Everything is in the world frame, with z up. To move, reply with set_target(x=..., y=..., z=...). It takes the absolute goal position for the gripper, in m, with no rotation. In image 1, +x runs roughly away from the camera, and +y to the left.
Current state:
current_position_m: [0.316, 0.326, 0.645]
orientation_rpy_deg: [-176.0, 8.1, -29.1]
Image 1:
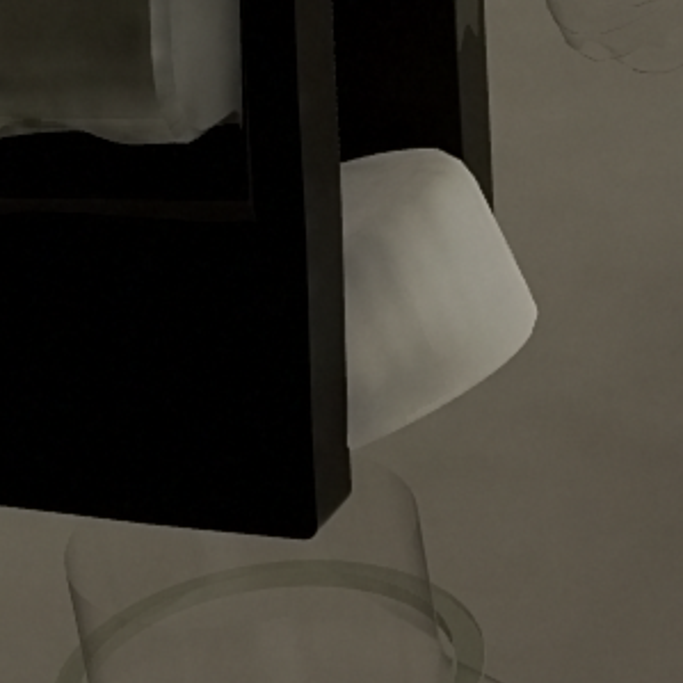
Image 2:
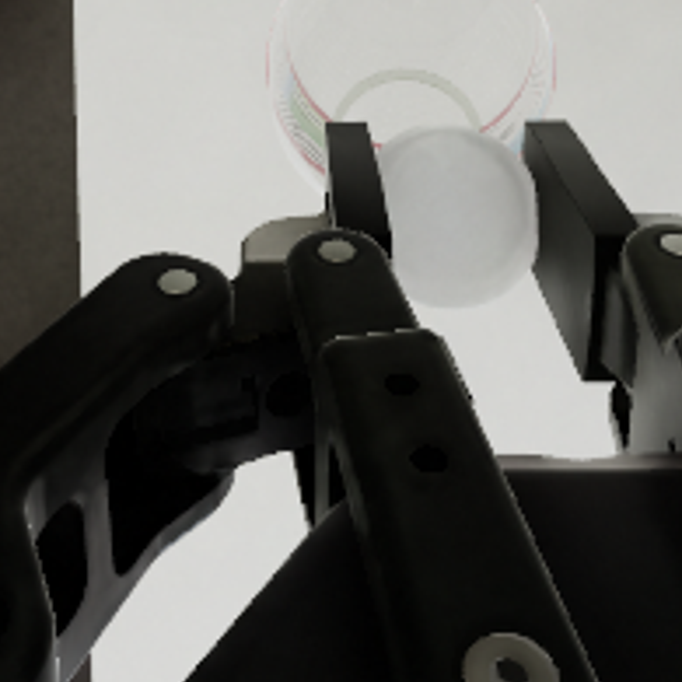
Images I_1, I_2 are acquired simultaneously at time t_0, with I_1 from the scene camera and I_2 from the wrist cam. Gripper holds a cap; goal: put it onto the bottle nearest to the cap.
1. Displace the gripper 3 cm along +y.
set_target(x=0.316, y=0.356, z=0.645)
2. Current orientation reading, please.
[-176.0, 8.1, -29.1]
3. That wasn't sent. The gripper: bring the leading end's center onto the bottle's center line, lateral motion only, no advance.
set_target(x=0.313, y=0.333, z=0.645)
